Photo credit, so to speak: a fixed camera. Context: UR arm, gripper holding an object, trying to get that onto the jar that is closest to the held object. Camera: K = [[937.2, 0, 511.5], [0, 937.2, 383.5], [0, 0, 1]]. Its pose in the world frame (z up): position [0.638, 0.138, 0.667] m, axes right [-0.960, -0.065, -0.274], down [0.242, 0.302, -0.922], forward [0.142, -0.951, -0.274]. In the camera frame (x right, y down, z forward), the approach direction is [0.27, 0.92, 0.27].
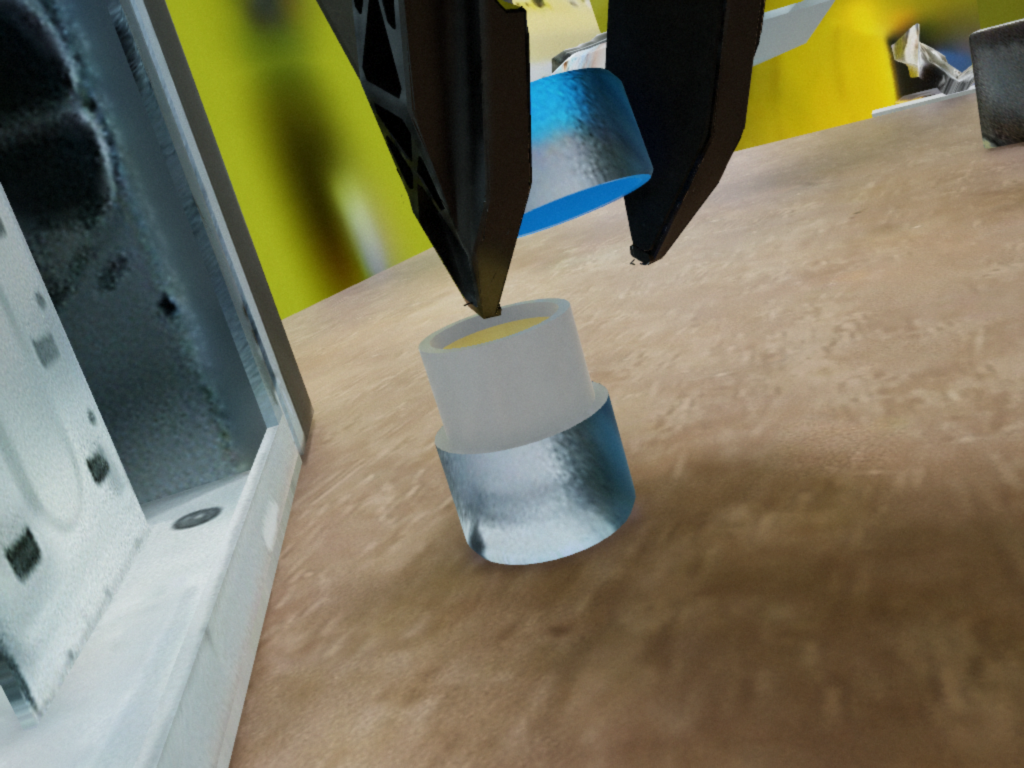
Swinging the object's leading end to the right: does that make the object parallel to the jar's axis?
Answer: No
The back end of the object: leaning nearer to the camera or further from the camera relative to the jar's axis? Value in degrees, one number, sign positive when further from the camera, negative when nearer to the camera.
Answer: 15
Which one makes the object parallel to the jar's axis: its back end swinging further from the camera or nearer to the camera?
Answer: Nearer
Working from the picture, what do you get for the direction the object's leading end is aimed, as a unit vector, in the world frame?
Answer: [-0.10, 0.24, -0.97]
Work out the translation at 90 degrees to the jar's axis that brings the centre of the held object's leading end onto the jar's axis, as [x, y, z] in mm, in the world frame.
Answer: [16.2, 9.2, 0.0]
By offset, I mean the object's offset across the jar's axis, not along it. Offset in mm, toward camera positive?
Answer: -8 mm
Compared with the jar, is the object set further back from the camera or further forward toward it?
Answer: Further back
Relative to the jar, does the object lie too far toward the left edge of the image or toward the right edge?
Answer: It lies too far toward the right edge.
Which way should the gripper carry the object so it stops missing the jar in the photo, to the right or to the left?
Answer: It should carry it to the left.
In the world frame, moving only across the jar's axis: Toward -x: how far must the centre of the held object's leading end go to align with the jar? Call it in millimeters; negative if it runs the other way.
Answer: -16
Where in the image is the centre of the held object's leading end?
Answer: [564, 210]
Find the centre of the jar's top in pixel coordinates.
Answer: [493, 324]
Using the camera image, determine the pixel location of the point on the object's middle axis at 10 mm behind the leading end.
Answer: [544, 156]
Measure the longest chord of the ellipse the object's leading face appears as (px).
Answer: 193 px
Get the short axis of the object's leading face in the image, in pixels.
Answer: 26 px
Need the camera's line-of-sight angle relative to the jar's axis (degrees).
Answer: 78 degrees
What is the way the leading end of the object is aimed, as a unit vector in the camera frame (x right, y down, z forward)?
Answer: [0.34, 0.94, 0.02]
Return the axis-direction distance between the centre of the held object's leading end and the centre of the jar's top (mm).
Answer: 14 mm
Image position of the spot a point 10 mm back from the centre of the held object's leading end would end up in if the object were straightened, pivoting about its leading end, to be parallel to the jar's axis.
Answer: [549, 153]
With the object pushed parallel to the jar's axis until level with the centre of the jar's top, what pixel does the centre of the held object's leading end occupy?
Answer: [585, 289]
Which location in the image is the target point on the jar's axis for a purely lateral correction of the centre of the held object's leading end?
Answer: [469, 243]
